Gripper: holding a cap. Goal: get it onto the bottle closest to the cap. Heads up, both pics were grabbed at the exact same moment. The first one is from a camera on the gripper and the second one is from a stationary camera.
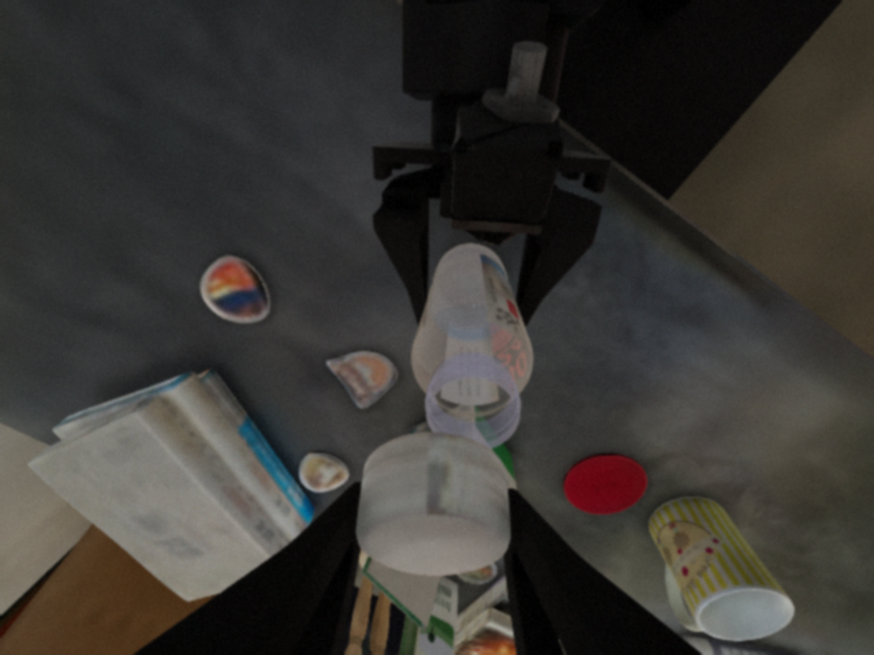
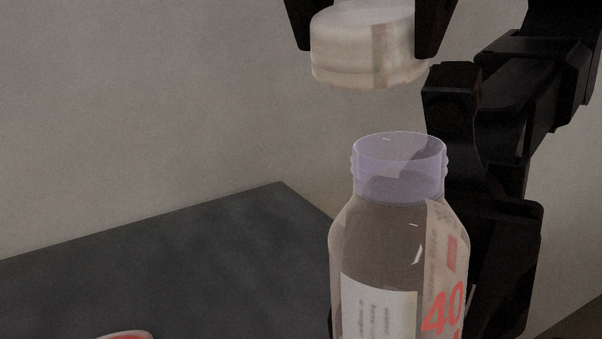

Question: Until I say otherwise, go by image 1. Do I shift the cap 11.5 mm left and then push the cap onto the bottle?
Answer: Not yet. That move goes the wrong way. Tilt the cap's tail end 3° left and 12° to the near side, pivoting on its leading end. Shift the cap 11.5 mm right. Then guide it straight on.
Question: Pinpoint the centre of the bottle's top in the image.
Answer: [472, 415]
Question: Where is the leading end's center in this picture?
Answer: [434, 473]
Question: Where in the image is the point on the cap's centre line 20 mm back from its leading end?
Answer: [432, 546]
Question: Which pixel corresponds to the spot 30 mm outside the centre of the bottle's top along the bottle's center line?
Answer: [473, 480]
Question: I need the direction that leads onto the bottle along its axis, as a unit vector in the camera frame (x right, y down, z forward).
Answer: [0.08, -0.40, 0.91]
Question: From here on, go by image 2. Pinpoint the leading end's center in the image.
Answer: [368, 68]
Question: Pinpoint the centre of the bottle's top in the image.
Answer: [398, 144]
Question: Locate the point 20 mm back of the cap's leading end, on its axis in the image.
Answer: [367, 12]
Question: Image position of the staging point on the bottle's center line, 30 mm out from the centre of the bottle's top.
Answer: [399, 64]
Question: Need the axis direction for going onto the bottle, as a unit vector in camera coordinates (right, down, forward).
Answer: [0.07, 0.92, 0.38]
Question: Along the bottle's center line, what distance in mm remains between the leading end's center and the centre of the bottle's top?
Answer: 28.6 mm
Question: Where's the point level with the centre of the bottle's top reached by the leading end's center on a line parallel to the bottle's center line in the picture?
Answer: [369, 141]
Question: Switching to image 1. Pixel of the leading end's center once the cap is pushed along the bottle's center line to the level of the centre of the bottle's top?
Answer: [441, 414]
